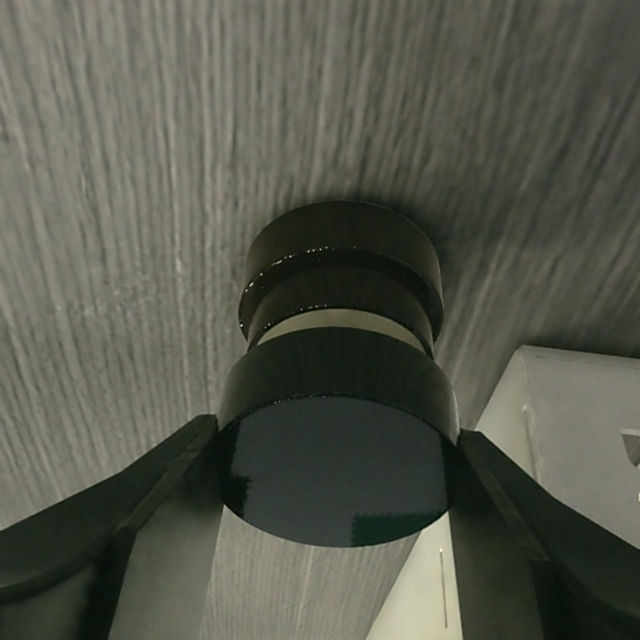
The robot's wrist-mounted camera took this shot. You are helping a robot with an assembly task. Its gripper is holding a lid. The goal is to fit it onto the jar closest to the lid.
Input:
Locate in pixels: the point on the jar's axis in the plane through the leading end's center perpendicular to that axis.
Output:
(338, 432)
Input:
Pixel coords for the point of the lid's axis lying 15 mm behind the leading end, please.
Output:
(334, 476)
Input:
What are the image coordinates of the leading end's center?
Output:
(337, 412)
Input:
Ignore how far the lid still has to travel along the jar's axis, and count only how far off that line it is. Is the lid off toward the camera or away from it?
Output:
toward
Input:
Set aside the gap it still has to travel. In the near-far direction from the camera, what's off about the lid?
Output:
It's too near the camera.
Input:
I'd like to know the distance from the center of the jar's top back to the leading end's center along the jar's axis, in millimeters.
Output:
16.1 mm
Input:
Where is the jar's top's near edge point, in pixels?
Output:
(341, 303)
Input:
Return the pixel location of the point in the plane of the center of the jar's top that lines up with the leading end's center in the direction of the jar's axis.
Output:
(339, 347)
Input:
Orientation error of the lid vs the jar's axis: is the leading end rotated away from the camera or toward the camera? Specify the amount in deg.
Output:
Away, 5°
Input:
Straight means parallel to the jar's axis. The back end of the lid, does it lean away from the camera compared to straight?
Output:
No
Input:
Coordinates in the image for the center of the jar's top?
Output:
(339, 369)
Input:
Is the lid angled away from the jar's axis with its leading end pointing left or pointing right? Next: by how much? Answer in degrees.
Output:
Right, 1°
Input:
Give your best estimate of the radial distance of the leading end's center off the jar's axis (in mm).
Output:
7.0 mm
